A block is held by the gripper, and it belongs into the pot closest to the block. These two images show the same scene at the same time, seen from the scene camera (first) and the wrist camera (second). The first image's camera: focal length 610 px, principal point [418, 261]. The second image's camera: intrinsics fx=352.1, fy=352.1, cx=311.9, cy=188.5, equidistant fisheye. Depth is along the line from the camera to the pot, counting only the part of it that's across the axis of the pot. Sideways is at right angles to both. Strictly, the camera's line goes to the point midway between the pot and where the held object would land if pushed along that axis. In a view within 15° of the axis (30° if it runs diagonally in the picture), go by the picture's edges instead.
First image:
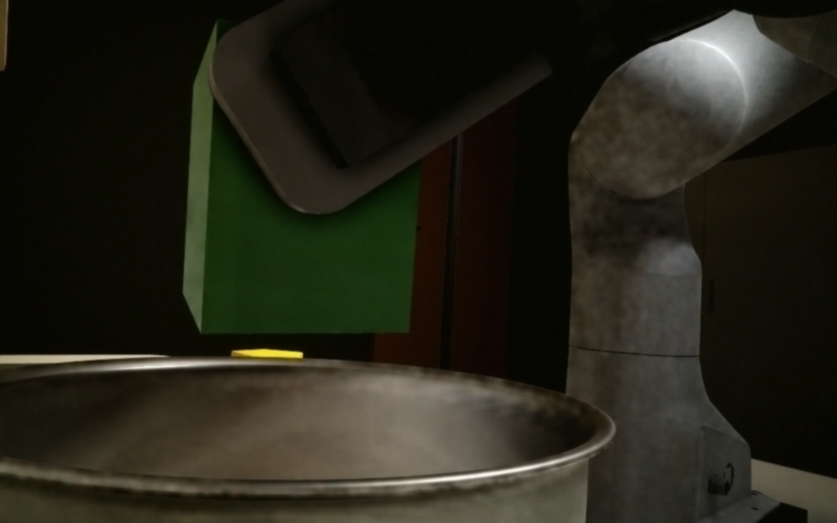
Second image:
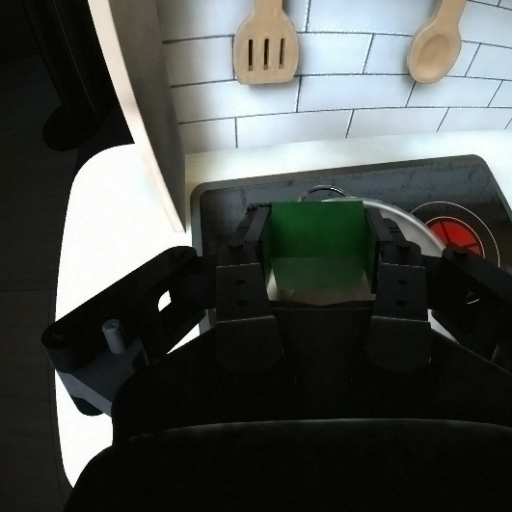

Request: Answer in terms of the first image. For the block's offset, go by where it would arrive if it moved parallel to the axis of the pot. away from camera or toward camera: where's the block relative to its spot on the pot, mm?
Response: toward camera, 29 mm

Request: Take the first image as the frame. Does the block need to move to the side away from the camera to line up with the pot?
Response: Yes

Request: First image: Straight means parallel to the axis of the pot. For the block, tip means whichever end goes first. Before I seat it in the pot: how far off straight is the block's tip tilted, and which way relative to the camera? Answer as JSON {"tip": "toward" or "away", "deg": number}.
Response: {"tip": "away", "deg": 6}

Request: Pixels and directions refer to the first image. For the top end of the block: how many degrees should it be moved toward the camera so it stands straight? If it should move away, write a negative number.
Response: -6°

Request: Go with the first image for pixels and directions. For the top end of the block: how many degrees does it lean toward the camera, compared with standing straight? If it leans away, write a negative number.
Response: +6°

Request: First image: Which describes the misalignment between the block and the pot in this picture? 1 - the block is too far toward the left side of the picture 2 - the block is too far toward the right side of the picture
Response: 1
